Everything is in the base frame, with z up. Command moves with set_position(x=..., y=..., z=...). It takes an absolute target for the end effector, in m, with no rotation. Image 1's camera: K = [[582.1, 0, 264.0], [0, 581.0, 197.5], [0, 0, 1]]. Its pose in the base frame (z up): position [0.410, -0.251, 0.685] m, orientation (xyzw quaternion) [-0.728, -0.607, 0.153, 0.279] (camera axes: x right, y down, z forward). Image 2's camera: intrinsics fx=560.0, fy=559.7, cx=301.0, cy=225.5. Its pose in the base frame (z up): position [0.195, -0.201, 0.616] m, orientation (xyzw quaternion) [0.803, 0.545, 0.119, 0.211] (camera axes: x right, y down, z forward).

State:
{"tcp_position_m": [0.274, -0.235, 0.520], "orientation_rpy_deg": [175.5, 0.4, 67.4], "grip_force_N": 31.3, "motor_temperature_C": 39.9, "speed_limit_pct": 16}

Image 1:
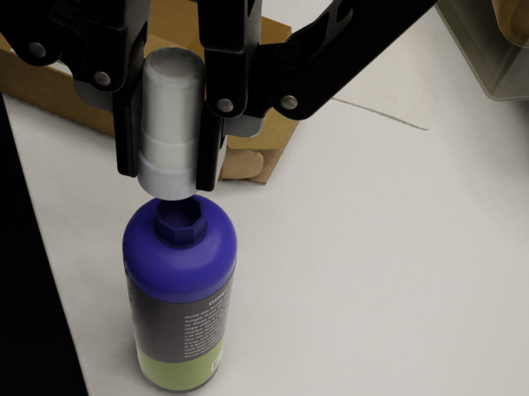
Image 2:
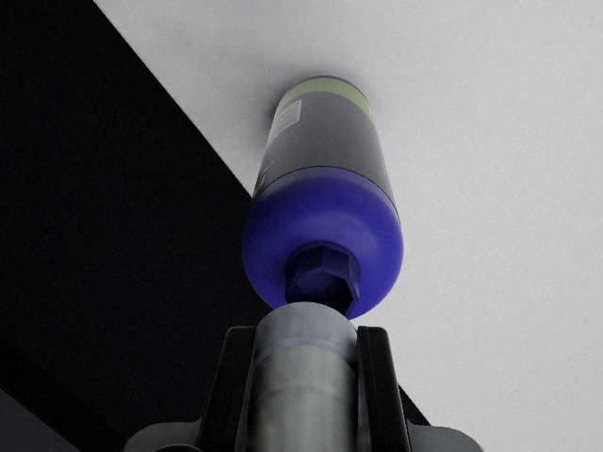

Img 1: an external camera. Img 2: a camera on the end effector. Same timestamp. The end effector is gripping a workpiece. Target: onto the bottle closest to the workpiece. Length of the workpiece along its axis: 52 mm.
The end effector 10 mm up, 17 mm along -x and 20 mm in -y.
set_position(x=0.257, y=-0.255, z=0.530)
